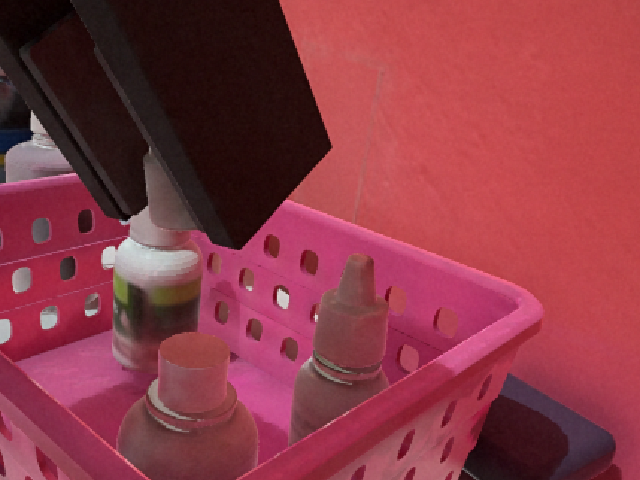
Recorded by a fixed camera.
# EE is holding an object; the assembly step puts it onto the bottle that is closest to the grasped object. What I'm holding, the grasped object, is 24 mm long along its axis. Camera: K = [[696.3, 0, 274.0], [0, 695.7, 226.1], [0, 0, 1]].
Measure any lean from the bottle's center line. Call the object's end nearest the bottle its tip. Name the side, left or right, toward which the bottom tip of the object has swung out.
right
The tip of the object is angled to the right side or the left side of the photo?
It is angled to the right side.
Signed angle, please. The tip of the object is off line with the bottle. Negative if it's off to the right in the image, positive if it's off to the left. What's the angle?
-15°
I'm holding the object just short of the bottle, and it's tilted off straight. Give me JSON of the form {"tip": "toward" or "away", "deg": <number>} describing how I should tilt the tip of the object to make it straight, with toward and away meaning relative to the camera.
{"tip": "toward", "deg": 3}
